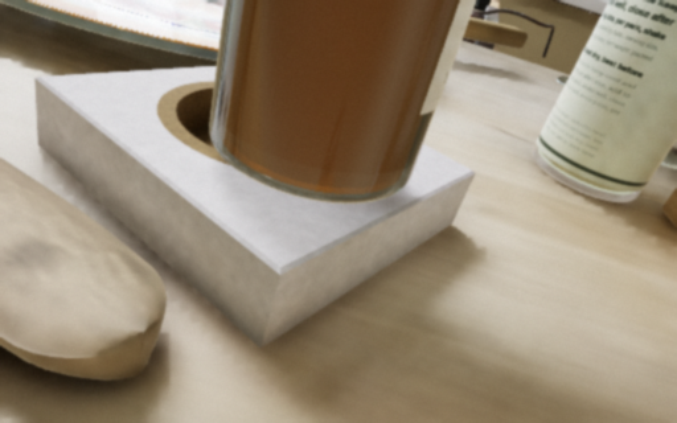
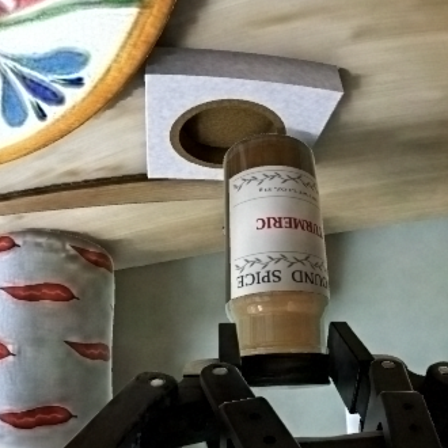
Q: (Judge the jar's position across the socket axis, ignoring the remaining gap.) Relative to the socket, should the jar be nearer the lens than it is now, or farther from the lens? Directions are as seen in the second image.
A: Nearer
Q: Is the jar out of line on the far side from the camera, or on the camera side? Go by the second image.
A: On the far side from the camera, 14.2 mm.
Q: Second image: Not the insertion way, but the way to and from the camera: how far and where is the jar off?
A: 14.2 mm too far from the camera
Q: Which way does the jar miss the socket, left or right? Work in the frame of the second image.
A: right
